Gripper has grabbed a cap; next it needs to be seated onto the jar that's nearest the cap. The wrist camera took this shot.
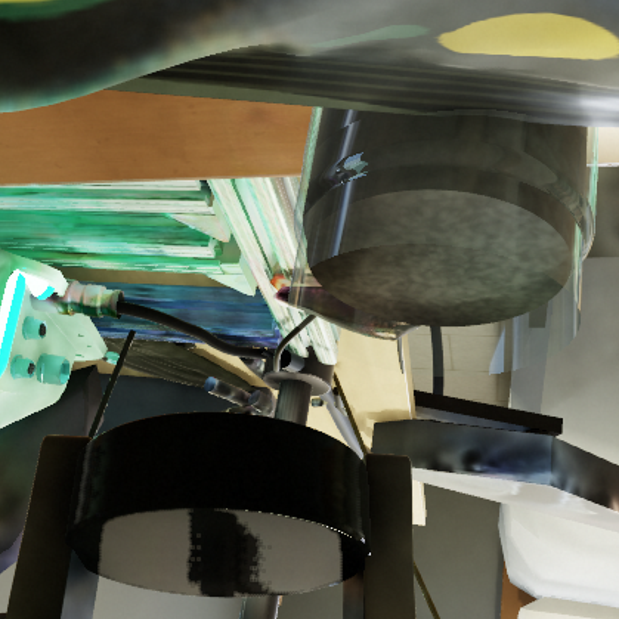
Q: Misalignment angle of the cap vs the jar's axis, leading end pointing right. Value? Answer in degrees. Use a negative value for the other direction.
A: -9
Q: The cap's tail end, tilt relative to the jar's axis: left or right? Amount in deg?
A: Right, 9°
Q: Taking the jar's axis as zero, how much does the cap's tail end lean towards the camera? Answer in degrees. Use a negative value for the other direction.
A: 10
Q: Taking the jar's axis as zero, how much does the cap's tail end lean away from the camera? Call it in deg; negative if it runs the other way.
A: -10
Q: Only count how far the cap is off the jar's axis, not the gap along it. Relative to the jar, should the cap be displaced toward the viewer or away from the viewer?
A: Toward the viewer
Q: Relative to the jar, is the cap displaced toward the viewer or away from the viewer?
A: Away from the viewer
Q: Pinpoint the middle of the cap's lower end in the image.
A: [223, 478]
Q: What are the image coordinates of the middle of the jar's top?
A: [432, 269]
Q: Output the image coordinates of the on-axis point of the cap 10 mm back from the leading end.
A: [220, 541]
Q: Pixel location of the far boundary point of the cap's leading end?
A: [231, 527]
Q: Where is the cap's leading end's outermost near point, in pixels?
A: [211, 410]
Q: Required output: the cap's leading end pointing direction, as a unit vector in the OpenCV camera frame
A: [0.02, -0.87, 0.50]
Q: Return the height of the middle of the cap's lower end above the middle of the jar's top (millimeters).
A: 31.2 mm
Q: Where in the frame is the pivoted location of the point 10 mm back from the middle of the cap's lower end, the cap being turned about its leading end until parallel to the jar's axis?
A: [210, 543]
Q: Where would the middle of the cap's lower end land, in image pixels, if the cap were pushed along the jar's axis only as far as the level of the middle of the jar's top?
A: [258, 301]
